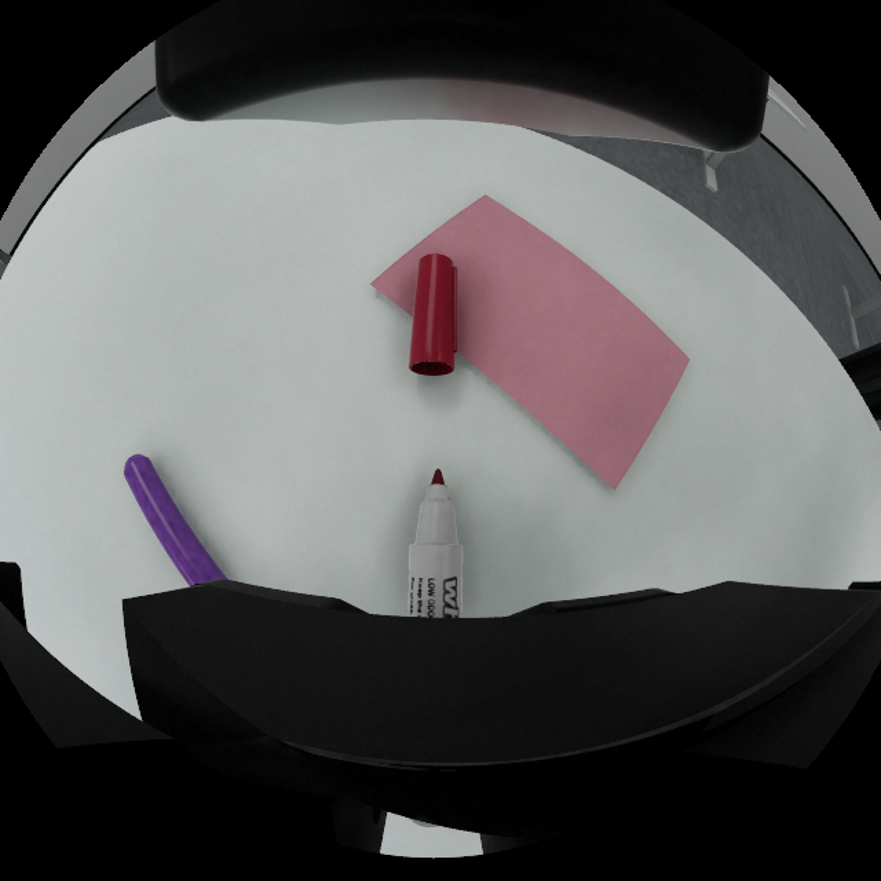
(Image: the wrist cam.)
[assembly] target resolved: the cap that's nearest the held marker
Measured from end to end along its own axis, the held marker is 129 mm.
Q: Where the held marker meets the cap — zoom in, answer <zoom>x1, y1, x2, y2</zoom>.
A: <zoom>280, 330, 530, 580</zoom>
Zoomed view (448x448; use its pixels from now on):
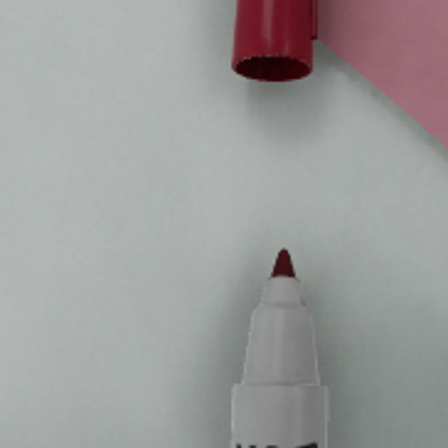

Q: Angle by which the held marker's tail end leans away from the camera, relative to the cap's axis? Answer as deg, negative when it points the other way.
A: -13

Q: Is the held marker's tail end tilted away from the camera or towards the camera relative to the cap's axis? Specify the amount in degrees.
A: towards, 13 degrees
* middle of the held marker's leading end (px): (284,247)
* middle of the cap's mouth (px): (272,69)
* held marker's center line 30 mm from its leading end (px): (279,415)
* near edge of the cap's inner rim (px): (272,56)
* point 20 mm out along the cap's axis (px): (268,174)
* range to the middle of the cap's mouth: 11.5 cm
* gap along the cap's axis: 32.8 mm
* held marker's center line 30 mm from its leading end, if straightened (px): (279,411)
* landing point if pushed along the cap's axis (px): (288,73)
